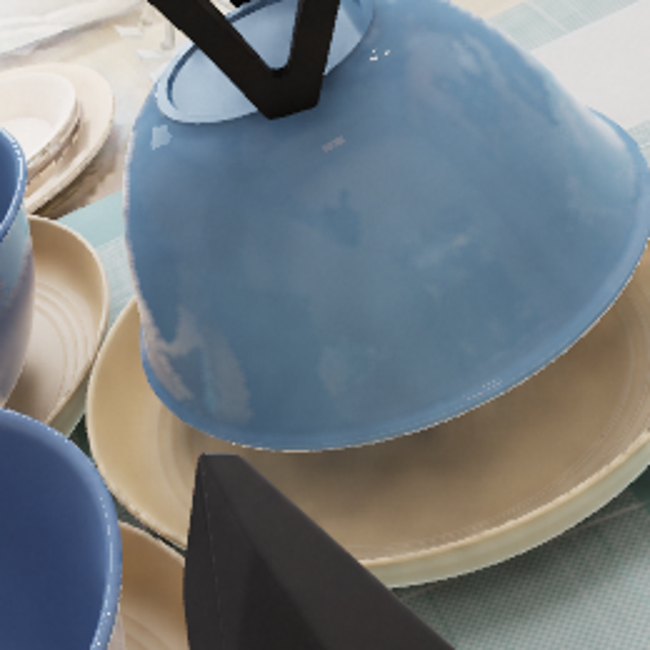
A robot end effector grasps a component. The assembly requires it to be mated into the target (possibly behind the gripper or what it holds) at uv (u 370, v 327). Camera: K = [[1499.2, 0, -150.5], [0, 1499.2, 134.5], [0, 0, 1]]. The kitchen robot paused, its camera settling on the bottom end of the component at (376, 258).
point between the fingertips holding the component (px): (275, 56)
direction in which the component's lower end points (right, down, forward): [0.53, 0.77, 0.36]
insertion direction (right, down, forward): [0.46, 0.80, 0.39]
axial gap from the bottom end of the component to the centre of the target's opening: 11.7 mm
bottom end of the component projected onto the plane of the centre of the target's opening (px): (388, 285)
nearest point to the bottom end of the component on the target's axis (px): (358, 300)
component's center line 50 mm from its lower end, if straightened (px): (325, 137)
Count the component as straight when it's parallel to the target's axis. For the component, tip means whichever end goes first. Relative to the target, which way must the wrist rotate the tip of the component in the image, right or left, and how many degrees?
Left, 5 degrees
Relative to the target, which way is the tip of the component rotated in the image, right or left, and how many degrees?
Right, 5 degrees
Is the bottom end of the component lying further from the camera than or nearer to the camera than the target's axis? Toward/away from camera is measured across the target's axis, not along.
further
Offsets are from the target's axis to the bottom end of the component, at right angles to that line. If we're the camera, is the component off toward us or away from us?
away from us
